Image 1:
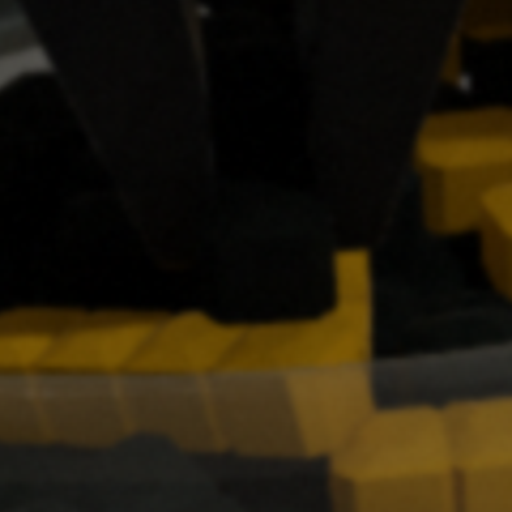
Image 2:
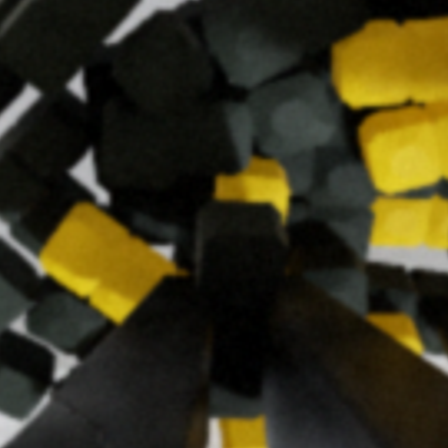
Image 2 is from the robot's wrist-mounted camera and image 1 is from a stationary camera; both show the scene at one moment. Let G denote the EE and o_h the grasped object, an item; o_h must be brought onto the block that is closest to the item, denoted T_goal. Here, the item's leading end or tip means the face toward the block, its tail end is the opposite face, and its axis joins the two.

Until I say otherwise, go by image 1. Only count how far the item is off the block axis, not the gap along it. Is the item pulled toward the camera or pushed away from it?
pulled
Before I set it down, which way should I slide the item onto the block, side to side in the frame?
Right
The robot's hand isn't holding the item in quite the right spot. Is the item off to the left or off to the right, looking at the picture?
It's off to the left.
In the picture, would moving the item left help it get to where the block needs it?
No
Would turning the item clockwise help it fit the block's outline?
Yes.
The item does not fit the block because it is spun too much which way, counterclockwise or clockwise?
counterclockwise
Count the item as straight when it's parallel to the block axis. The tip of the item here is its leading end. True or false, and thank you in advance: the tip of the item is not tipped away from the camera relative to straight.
False
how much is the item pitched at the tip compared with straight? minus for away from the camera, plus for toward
-3.9°
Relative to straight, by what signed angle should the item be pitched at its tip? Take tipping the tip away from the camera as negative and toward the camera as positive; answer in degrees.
+3.9°
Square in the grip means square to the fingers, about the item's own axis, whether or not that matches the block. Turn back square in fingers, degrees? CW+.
-2.2°
